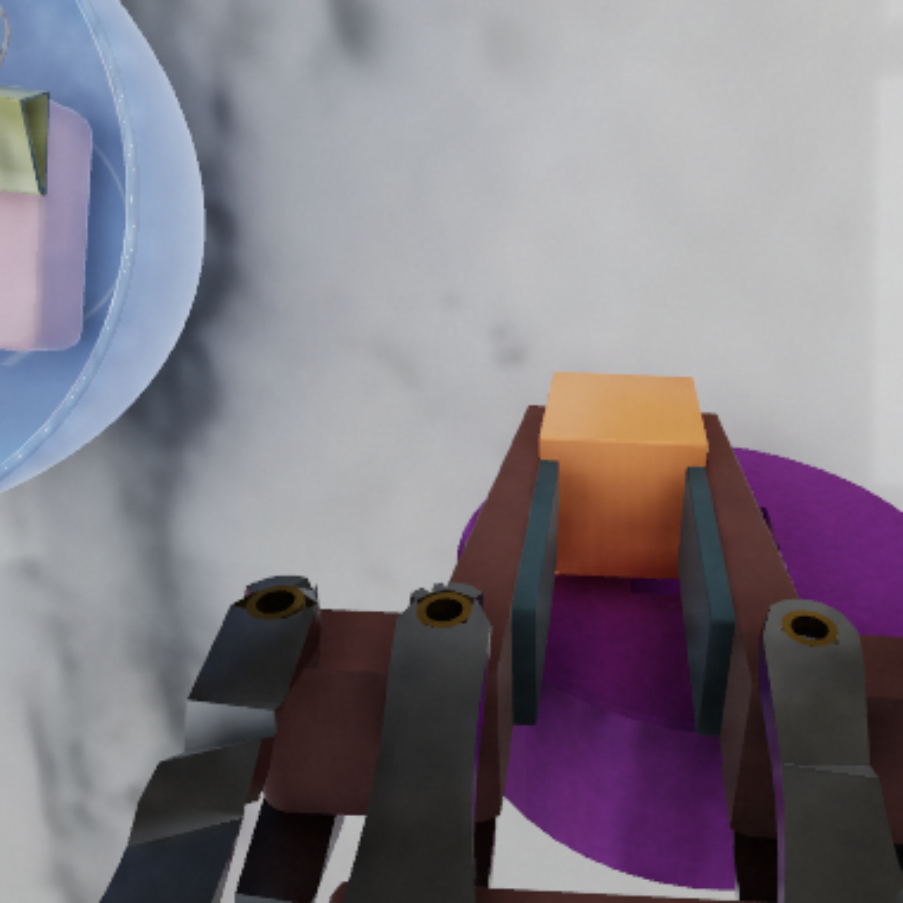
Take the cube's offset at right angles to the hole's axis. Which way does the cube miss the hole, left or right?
left
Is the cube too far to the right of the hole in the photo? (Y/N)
N
